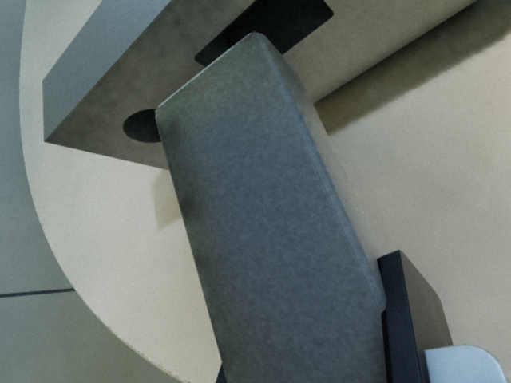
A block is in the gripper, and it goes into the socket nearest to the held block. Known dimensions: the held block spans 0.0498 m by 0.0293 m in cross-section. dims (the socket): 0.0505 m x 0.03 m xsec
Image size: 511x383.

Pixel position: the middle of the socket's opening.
(262, 37)

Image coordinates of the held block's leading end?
(224, 85)

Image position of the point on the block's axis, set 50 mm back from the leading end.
(268, 203)

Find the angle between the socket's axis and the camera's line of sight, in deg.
47 deg

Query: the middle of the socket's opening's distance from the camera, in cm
14.8 cm

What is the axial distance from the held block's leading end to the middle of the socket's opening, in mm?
16.9 mm

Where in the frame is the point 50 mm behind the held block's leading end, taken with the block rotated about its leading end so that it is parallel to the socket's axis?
(255, 207)

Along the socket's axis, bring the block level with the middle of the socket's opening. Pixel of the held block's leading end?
(215, 51)

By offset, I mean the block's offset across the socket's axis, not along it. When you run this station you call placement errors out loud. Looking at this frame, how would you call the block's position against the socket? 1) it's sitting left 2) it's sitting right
1

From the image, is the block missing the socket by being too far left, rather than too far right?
Yes

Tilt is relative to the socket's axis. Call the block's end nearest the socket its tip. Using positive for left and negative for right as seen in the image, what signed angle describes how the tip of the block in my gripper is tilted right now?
5°

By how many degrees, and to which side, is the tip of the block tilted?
5° to the left

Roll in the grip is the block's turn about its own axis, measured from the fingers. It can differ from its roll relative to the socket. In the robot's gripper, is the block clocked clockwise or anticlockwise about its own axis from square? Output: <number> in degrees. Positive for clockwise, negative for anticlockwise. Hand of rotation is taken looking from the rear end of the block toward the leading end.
8

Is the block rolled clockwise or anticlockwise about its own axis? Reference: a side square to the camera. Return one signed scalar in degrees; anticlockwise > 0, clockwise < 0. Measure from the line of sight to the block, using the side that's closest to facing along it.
23

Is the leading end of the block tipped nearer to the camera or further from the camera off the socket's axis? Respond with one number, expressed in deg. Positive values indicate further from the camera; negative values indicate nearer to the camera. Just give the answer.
0

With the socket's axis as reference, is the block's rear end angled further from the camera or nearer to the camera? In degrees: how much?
0 deg

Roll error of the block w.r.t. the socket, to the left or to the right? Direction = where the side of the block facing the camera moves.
right
